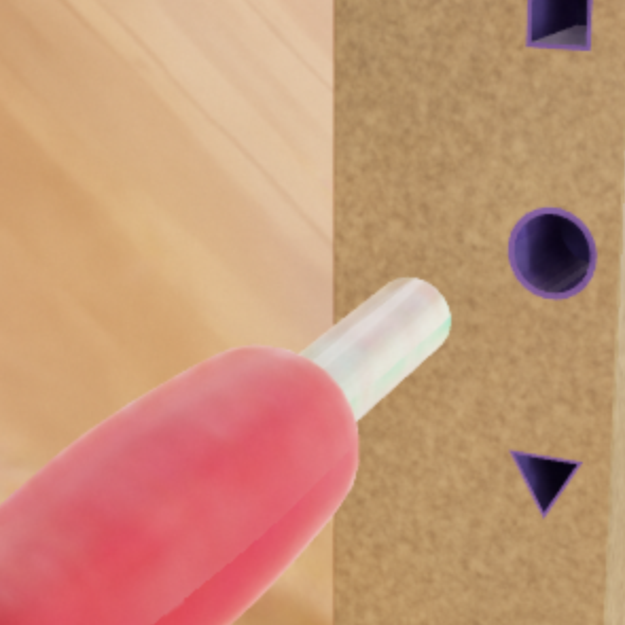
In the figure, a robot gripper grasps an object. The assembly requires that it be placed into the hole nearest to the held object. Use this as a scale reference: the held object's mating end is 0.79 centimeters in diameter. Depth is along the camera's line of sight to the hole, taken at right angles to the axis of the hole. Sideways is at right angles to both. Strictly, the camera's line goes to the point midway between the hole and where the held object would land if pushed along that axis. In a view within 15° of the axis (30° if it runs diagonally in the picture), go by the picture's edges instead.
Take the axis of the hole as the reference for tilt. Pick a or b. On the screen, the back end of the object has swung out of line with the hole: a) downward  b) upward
a

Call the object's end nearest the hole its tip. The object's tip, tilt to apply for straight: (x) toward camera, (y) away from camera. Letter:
x

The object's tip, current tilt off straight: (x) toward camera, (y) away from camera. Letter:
y

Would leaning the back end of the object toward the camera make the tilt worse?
Yes

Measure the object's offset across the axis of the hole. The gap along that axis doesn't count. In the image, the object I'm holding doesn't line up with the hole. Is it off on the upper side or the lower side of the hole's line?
upper

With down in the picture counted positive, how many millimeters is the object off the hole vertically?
-2 mm
